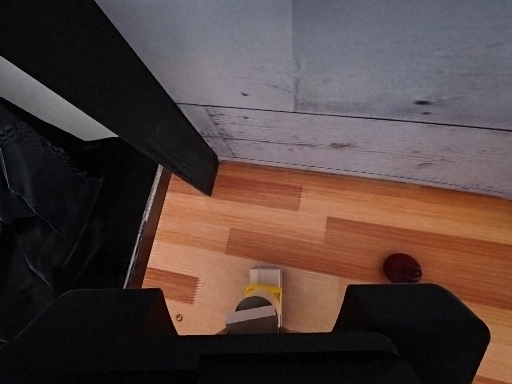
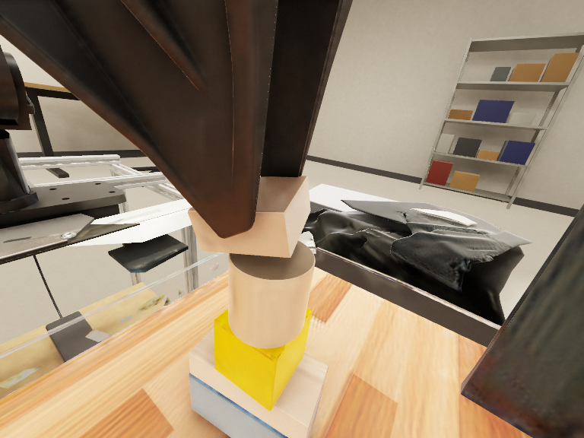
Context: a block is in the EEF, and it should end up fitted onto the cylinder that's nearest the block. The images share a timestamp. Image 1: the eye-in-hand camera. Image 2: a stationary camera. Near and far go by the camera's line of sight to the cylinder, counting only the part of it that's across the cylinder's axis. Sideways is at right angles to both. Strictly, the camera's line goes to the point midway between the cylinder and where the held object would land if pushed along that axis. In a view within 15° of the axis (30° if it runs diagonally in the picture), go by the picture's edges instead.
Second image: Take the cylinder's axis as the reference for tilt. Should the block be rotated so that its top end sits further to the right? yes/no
yes
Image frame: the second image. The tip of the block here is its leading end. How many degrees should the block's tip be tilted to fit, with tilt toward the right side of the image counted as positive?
-13°
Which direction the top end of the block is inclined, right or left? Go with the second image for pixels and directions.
It is inclined to the left.
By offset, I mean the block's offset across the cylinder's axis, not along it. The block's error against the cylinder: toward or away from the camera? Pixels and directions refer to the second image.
Away
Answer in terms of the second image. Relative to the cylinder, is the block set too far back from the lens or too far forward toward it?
Too far back from the lens, 1.8 mm.
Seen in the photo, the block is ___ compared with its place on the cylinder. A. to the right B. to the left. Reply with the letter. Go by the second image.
B
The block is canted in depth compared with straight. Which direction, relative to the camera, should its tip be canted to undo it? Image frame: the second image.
Toward the camera
